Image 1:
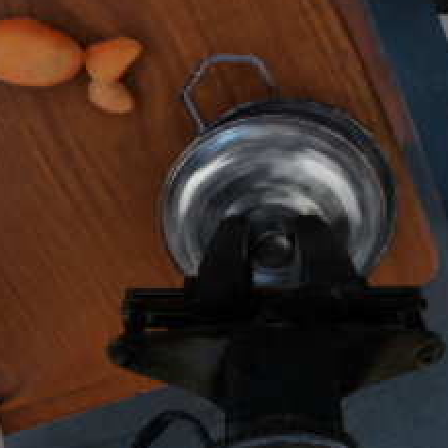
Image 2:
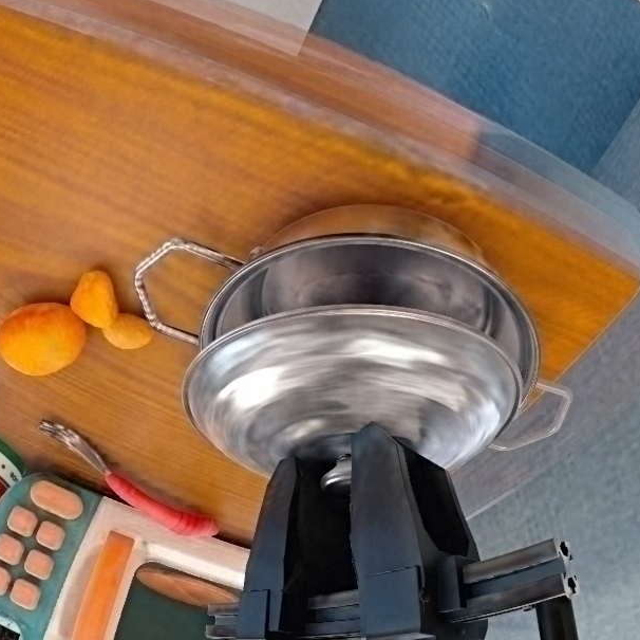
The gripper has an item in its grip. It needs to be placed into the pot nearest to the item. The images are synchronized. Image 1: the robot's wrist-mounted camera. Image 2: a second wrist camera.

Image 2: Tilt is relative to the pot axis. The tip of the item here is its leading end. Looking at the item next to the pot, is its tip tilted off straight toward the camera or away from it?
Its tip is tilted off toward the camera.
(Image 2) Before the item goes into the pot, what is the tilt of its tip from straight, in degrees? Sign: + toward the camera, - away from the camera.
+6°
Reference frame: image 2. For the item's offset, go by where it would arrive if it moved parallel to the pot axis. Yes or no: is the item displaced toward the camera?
No
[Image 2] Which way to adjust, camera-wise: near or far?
Near.
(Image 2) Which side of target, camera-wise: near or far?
Far.
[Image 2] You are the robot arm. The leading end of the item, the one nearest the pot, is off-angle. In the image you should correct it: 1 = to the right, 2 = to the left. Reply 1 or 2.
1
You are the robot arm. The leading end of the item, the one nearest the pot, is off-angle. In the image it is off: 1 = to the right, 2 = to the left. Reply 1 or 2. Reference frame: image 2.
2
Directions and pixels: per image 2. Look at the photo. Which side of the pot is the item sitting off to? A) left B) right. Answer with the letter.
A
